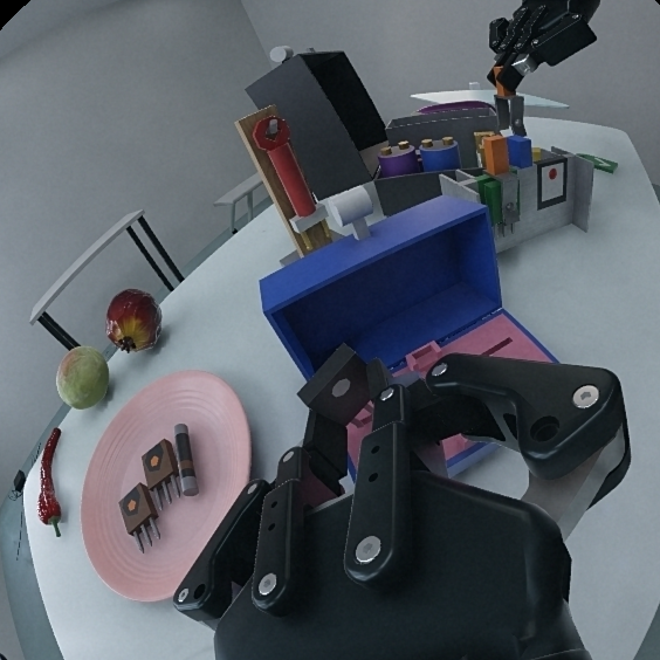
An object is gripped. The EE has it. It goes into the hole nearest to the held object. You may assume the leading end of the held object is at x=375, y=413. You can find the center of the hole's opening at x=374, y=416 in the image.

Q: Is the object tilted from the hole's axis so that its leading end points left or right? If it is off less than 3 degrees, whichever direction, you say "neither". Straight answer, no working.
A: right
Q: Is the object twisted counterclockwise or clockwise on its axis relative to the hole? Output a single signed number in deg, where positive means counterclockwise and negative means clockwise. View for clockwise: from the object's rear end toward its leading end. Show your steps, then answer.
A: Across its leading end, its midline runs from x=361, y=427 to x=388, y=398
Matched to the hole, that would run from x=359, y=423 to x=391, y=402
So it's rolled about 16° counterclockwise
Final answer: 16
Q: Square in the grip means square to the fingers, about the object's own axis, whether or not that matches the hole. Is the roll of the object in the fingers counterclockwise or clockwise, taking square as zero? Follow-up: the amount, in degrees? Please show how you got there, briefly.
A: Across its leading end, its midline runs from x=361, y=427 to x=388, y=398
Square in the fingers, that would run from x=358, y=422 to x=391, y=402
So it's rolled about 18° counterclockwise
Final answer: counterclockwise, 18 degrees
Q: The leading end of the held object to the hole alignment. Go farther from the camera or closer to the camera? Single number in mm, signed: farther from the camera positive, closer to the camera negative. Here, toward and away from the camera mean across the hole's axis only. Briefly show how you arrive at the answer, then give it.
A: Leading end at x=375, y=413, hole at x=374, y=416
Gap along the axis ≈ 5.4 mm
Pushed straight in, it lands at x=377, y=417
Its miss has a component of 2.4 px closer to the camera
Scale that way ≈ 1.51 px/mm
Offset = 2.4 / 1.51 = 1.6 mm
Final answer: 1.6
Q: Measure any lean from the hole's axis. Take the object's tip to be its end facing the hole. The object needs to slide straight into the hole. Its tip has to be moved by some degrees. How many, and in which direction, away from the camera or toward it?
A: 5 degrees, toward the camera.
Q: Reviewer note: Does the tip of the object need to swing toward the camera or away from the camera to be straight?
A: The tip needs to swing 5° toward the camera.
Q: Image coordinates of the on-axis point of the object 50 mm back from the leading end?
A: x=329, y=377
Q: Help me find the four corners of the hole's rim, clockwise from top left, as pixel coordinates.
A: x=354, y=423, x=392, y=403, x=396, y=408, x=356, y=428
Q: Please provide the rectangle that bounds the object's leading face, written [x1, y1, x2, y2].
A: [360, 397, 389, 428]
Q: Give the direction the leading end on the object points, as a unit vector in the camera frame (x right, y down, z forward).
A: [0.47, 0.47, 0.75]
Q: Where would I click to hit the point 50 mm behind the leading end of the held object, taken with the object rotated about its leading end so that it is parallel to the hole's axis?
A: x=347, y=358
